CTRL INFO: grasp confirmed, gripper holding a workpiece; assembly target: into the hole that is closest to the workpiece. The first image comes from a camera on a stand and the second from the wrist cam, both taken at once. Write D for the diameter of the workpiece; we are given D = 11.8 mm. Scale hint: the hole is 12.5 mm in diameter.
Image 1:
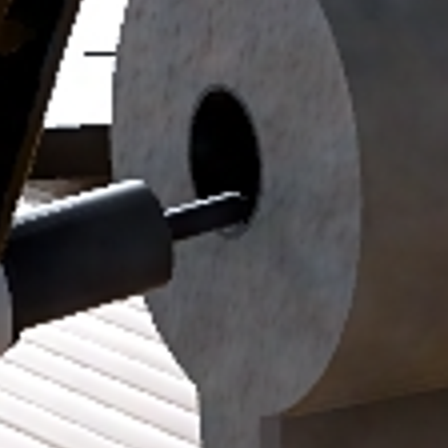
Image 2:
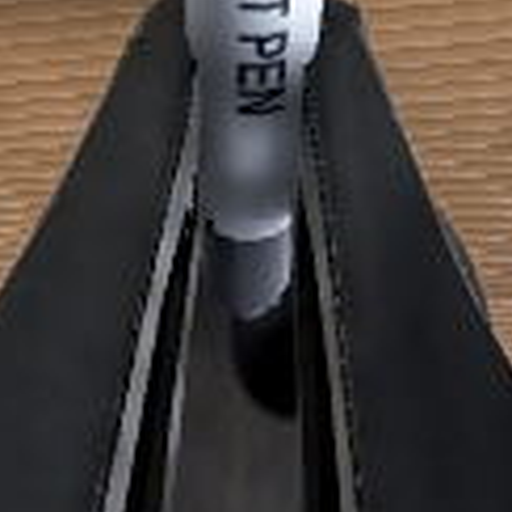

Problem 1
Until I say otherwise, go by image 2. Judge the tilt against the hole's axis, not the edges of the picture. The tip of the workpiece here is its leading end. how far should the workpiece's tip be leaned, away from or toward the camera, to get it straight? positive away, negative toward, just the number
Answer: +9°
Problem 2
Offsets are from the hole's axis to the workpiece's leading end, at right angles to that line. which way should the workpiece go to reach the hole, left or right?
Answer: right
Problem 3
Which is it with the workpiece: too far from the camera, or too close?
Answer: Too far from the camera, 2.2 mm.
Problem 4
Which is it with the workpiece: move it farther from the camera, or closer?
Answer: Move it closer to the camera, 2.2 mm.
